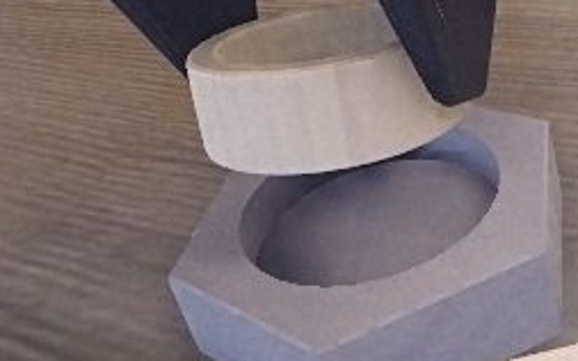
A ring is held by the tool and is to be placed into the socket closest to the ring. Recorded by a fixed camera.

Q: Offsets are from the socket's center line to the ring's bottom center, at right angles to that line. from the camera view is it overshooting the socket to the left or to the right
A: to the left
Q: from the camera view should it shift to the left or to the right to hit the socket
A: to the right
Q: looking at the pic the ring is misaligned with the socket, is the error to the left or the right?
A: to the left
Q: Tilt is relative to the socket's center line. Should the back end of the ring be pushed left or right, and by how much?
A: Left, 6°
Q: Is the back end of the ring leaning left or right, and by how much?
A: Right, 6°
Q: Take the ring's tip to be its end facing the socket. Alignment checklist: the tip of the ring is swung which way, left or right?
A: left
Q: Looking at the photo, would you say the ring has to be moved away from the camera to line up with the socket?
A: Yes
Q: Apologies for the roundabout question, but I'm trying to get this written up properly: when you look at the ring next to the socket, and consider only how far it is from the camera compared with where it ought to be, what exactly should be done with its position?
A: Move it farther from the camera
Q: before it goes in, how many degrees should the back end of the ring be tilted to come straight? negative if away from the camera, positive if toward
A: +9°
